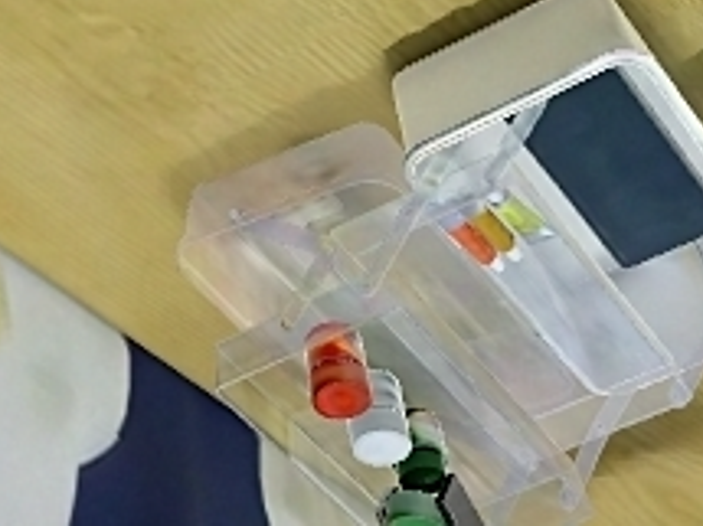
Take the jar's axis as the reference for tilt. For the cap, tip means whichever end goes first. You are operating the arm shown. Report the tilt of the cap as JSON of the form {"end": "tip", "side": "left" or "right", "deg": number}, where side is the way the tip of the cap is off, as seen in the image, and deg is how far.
{"end": "tip", "side": "right", "deg": 11}

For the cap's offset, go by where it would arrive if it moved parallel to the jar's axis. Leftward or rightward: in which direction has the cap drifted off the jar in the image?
Leftward

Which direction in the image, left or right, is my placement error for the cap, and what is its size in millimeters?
Left, 6 mm

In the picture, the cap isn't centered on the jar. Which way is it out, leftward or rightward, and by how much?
Leftward, 6 mm

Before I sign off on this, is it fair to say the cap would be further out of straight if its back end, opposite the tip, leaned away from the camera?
Yes

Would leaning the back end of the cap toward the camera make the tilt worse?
No
